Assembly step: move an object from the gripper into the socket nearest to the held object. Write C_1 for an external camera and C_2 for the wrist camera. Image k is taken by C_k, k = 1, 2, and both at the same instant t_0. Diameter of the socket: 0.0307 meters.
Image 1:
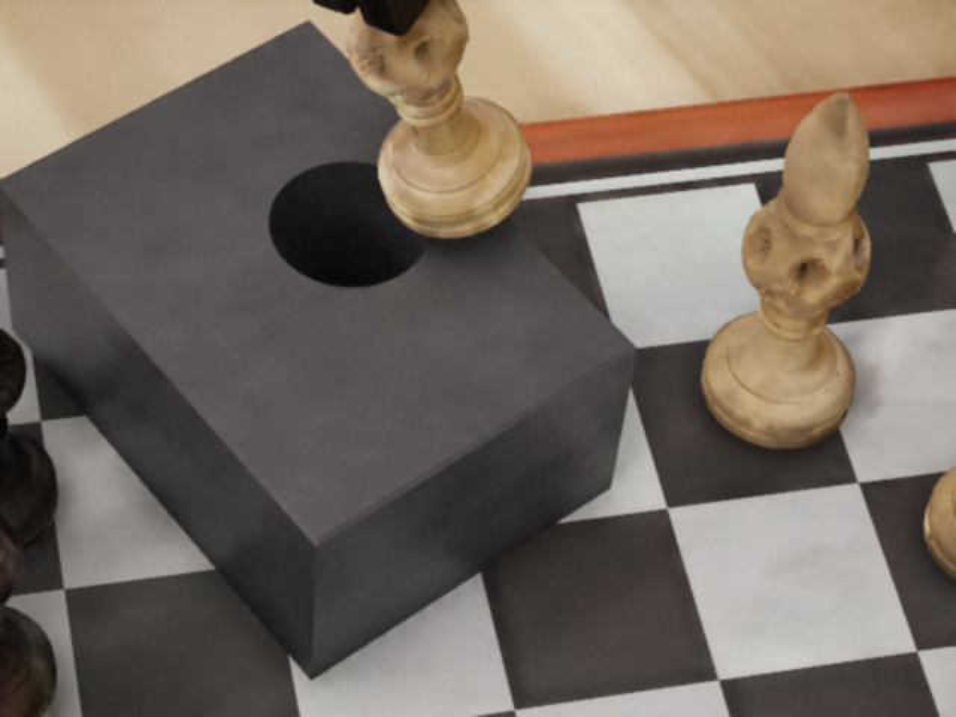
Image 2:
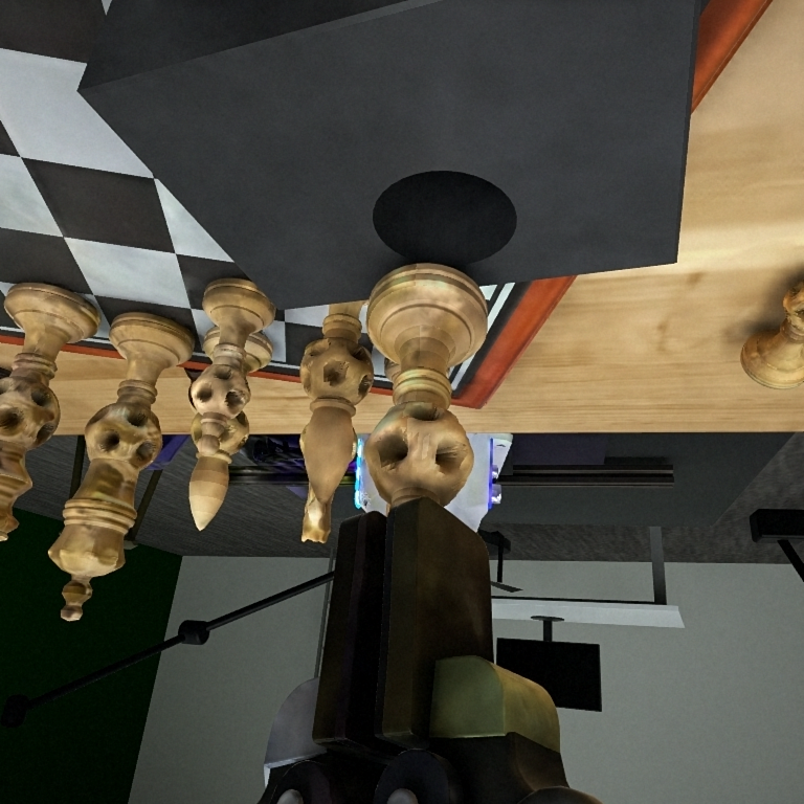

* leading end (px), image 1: (458, 177)
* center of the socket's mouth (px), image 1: (350, 223)
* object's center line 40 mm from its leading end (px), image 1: (411, 51)
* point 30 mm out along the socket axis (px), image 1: (355, 117)
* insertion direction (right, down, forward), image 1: [-0.07, 0.60, 0.80]
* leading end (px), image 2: (427, 308)
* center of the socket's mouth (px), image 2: (444, 223)
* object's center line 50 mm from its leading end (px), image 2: (413, 486)
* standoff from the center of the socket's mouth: 8.9 mm
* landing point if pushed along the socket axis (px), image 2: (429, 277)
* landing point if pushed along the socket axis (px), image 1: (455, 207)

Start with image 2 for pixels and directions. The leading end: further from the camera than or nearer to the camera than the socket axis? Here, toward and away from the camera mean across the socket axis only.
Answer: further

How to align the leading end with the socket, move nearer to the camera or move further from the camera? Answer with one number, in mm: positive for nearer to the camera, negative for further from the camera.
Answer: 20.5

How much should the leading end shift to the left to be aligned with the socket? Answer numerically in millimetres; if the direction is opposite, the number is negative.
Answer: -2.4

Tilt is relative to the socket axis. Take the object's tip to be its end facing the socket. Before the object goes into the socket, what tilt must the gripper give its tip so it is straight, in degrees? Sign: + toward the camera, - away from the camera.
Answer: +17°

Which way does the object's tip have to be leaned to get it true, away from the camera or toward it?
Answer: Toward
